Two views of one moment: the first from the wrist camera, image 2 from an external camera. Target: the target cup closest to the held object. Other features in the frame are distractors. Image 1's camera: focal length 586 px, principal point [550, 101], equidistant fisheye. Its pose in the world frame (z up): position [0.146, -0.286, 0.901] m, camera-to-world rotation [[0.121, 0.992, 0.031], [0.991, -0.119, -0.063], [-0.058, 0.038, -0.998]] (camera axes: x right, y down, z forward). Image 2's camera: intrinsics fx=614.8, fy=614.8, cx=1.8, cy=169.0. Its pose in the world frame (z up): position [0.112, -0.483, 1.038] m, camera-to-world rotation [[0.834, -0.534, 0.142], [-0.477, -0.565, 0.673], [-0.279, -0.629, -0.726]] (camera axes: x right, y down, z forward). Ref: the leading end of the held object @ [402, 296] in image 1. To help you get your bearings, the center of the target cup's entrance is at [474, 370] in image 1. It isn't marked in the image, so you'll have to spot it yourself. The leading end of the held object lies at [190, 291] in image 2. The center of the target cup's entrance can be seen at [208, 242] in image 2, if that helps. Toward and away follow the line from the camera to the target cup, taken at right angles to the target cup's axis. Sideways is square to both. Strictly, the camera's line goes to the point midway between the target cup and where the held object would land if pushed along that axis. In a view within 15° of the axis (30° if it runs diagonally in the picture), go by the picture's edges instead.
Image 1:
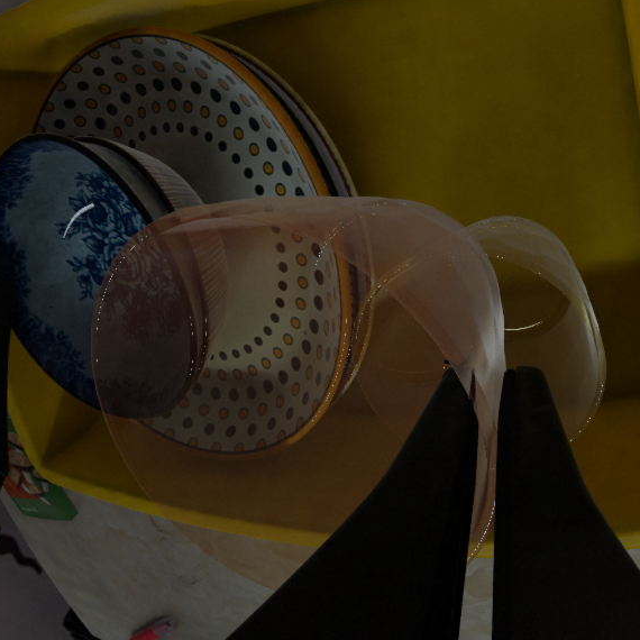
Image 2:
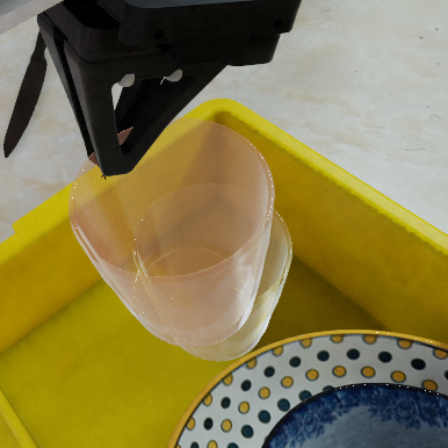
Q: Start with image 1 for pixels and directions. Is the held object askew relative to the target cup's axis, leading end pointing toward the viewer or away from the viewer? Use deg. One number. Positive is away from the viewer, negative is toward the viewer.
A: 3
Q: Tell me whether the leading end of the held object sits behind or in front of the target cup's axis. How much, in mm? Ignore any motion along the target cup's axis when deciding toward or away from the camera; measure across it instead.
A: In front, 12 mm
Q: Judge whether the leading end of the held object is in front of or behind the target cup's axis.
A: In front
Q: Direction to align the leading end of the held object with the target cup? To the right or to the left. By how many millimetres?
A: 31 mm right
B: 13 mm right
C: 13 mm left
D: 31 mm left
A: A
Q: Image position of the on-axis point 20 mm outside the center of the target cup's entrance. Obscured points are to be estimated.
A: [462, 401]
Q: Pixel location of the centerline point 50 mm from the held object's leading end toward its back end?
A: [342, 357]
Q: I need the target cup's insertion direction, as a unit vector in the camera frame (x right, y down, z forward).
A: [0.06, -0.04, 1.00]
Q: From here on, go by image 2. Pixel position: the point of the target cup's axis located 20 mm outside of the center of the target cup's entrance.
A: [207, 222]
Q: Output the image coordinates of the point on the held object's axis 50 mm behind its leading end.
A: [178, 242]
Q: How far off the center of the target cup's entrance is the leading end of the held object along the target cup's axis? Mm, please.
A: 2 mm
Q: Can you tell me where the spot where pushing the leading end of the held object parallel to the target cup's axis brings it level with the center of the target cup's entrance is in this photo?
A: [191, 294]
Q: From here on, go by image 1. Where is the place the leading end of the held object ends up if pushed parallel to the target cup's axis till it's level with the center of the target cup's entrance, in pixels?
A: [404, 293]
